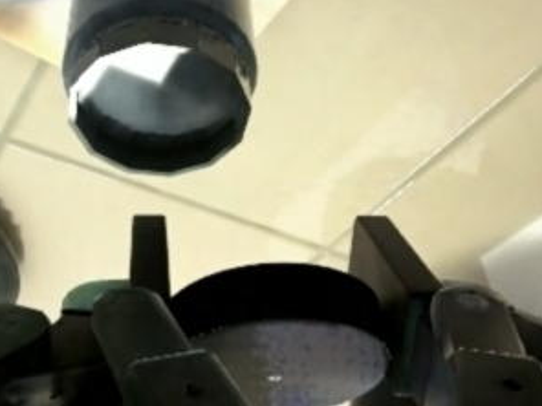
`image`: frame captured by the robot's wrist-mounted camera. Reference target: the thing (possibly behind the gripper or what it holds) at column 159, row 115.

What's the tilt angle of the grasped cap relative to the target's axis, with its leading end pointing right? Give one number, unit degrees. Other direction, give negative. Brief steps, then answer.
Leading end at (268, 319)
10 mm back along its center line: (273, 365)
If it were straight, that would be at (272, 364)
The difference has a component of 0.8 px right
At about 5.19 px/mm, that's 0.8 / 5.19 = 0.2 mm
Its rear end leans asin(0.2 / 10) = 1° that way, so its leading end points left
Final answer: -1

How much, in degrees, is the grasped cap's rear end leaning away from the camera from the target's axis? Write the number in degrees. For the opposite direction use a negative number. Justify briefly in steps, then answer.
Leading end at (268, 319)
10 mm back along its center line: (273, 365)
If it were straight, that would be at (272, 364)
The difference has a component of 1.2 px farther from the camera
At about 2.43 px/mm, that's 1.2 / 2.43 = 0.5 mm
Its rear end leans asin(0.5 / 10) = 3° that way, so its leading end points closer to the camera
Final answer: 3

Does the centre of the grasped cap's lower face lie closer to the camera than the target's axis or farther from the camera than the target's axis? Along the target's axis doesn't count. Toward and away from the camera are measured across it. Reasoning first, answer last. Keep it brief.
Leading end at (268, 319), target at (159, 115)
Gap along the axis ≈ 35.0 mm
Pushed straight on, it lands at (256, 188)
Its miss has a component of 76.1 px farther from the camera
Scale that way ≈ 3.11 px/mm
Offset = 76.1 / 3.11 = 24.5 mm
Final answer: farther

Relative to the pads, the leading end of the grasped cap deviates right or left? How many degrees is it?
0°

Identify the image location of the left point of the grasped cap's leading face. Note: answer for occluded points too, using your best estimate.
(159, 324)

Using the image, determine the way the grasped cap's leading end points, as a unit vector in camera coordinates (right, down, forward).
[-0.01, -0.80, 0.60]

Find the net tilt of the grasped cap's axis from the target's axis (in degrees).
3
